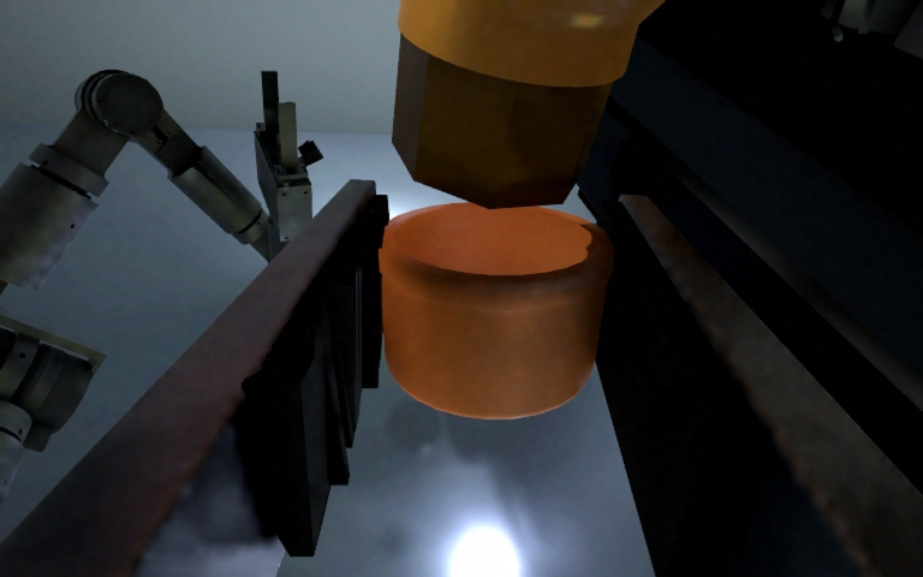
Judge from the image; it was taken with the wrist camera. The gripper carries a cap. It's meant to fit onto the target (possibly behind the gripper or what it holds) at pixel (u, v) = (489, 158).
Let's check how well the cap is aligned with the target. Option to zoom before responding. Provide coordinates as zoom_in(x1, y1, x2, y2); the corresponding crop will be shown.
zoom_in(300, 90, 700, 490)
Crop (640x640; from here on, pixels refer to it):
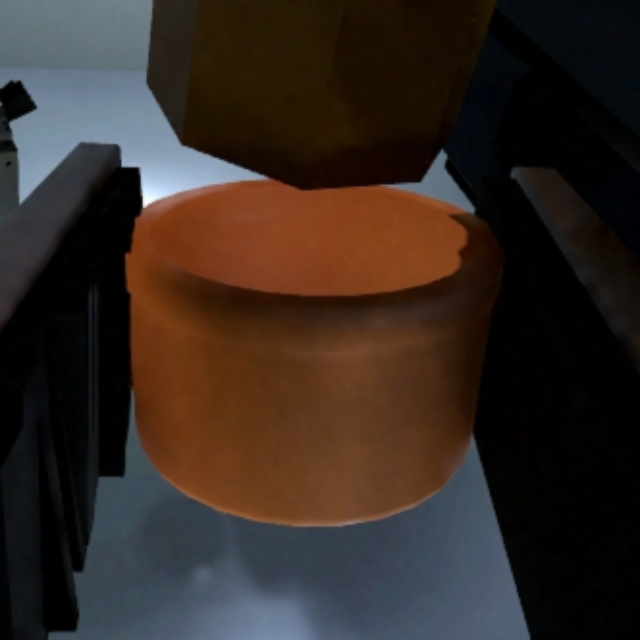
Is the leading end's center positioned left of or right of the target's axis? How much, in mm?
right, 3.0 mm
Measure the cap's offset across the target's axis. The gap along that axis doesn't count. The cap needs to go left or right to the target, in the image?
Left
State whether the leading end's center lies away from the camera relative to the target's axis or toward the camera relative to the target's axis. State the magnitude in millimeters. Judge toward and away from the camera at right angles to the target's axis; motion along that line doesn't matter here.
toward, 7.1 mm
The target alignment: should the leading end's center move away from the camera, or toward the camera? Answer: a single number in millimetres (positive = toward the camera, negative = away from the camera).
-7.1
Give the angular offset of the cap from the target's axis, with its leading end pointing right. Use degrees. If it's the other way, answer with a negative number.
-10
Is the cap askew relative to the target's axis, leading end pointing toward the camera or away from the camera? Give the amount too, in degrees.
away, 14°
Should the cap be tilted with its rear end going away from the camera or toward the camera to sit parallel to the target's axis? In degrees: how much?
away, 14°
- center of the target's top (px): [302, 108]
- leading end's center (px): [310, 231]
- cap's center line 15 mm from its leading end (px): [303, 390]
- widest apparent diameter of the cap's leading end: 383 px
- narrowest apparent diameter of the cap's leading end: 130 px
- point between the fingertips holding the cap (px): [307, 259]
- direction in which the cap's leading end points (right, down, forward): [0.02, -0.91, -0.42]
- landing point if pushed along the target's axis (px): [329, 158]
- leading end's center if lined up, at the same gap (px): [286, 180]
